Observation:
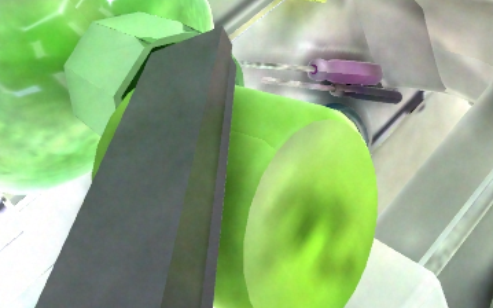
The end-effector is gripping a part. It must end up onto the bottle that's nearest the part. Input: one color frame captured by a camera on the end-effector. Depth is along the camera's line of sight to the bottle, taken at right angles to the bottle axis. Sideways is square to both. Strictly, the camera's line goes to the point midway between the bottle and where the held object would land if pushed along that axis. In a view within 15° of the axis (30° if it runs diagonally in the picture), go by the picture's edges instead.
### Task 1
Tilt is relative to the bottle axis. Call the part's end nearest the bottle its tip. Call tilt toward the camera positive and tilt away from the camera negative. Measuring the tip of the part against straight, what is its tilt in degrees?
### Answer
+2.3°

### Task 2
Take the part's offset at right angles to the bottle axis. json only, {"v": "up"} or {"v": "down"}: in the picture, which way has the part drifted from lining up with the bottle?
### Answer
{"v": "down"}

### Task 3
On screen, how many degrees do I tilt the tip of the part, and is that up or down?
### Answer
11.8°, up

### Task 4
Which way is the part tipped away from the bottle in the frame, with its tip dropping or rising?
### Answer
dropping
